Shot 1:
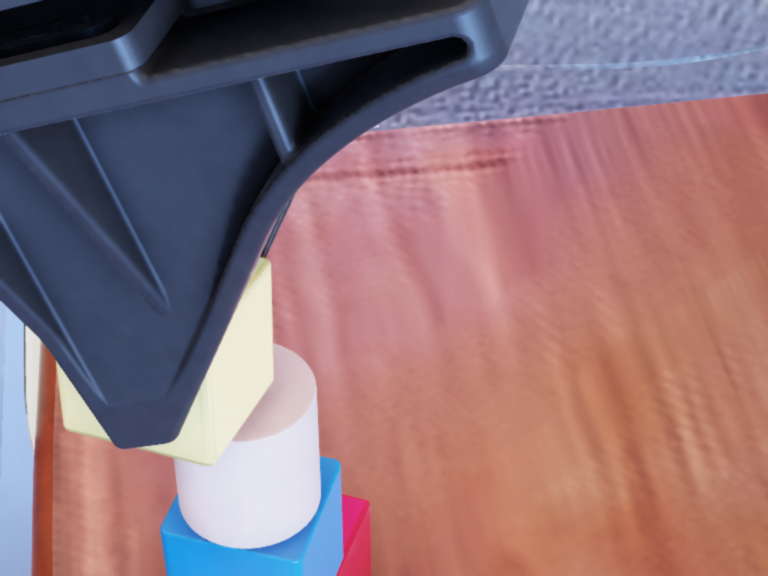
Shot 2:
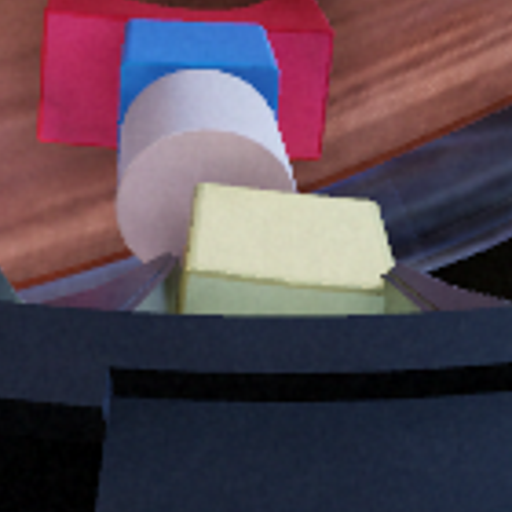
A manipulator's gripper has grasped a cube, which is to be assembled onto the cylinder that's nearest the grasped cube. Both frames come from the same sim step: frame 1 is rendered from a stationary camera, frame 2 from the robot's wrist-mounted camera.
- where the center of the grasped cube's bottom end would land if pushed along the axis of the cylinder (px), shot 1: (172, 416)
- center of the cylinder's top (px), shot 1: (241, 388)
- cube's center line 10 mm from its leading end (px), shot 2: (273, 305)
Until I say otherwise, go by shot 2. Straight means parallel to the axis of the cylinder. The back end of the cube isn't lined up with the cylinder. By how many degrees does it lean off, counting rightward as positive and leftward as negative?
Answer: -6°
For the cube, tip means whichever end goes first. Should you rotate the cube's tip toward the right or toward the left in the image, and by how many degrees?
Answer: Toward the left, 6°
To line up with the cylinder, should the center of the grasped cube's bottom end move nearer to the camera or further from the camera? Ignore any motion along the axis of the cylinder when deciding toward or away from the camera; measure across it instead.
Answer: nearer
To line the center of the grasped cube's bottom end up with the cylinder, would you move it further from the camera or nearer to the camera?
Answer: nearer
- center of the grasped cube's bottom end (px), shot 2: (273, 273)
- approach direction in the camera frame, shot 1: [0.01, 0.76, 0.65]
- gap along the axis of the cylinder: 3.0 mm
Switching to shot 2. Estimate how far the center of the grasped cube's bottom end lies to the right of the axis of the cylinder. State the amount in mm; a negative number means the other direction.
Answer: 8.3
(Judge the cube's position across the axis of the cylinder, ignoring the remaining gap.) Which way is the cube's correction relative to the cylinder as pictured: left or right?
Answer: Left
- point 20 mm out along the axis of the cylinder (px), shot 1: (235, 310)
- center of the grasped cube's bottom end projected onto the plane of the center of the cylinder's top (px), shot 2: (271, 264)
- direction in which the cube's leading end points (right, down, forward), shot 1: [-0.01, 0.82, 0.57]
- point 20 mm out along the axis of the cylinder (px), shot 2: (215, 270)
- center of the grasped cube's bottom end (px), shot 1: (171, 404)
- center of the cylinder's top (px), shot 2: (207, 210)
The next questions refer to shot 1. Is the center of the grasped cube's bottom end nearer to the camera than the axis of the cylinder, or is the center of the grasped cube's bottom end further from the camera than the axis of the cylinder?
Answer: nearer
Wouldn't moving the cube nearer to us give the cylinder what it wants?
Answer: No
